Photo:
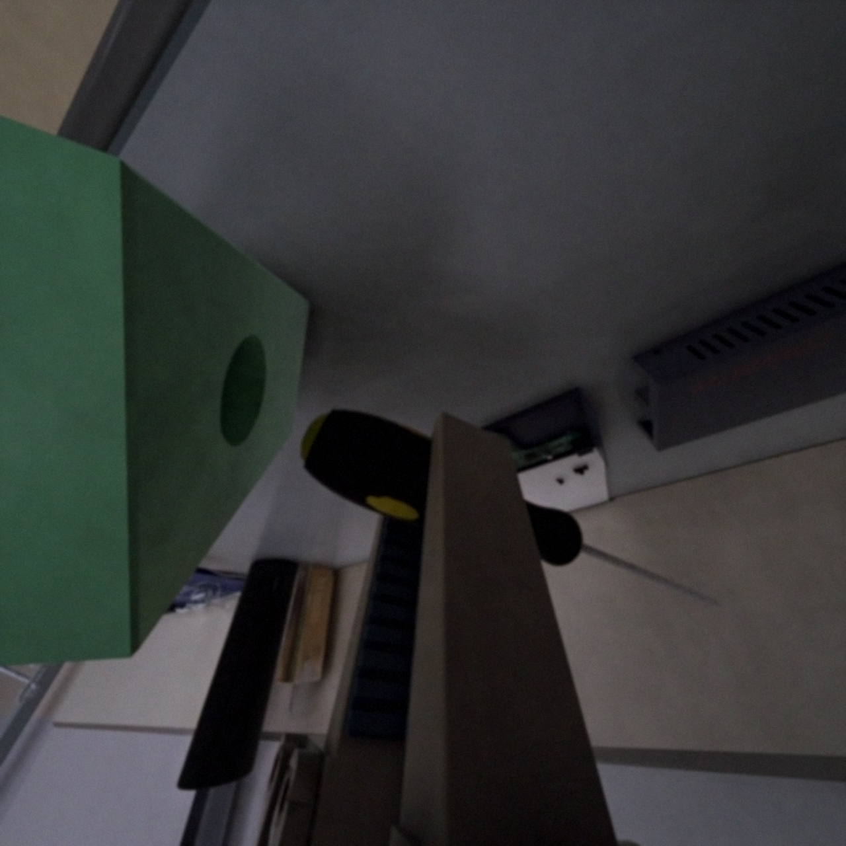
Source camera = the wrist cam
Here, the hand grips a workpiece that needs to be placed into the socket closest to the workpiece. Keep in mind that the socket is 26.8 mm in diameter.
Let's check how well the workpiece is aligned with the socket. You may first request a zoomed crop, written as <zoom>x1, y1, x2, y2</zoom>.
<zoom>110, 190, 490, 570</zoom>
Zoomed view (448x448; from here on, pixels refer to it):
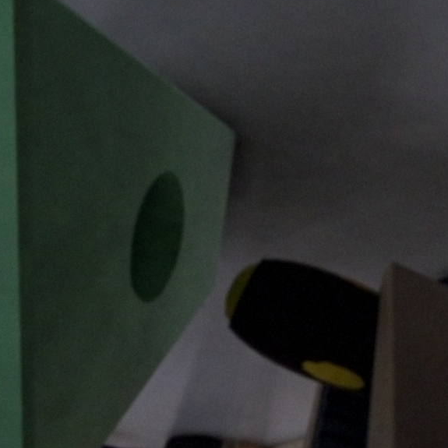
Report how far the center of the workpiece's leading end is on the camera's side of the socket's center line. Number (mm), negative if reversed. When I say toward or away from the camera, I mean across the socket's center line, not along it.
2.5
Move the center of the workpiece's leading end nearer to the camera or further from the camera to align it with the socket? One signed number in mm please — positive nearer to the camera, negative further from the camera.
-2.5
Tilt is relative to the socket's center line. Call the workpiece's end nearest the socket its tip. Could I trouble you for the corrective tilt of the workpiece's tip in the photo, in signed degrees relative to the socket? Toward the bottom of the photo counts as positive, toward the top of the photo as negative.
+15°
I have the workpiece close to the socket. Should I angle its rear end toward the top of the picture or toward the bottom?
Top
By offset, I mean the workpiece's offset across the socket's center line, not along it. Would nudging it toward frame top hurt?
No
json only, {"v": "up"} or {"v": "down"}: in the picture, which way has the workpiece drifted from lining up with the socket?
{"v": "down"}
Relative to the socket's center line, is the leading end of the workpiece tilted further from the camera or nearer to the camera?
further
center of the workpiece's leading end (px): [230, 286]
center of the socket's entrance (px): [162, 238]
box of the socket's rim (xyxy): [130, 170, 184, 302]
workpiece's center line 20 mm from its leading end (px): [319, 322]
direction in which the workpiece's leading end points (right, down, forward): [-0.88, -0.42, -0.22]
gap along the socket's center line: 14.7 mm
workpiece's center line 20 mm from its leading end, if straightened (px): [325, 300]
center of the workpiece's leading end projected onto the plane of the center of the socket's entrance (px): [150, 273]
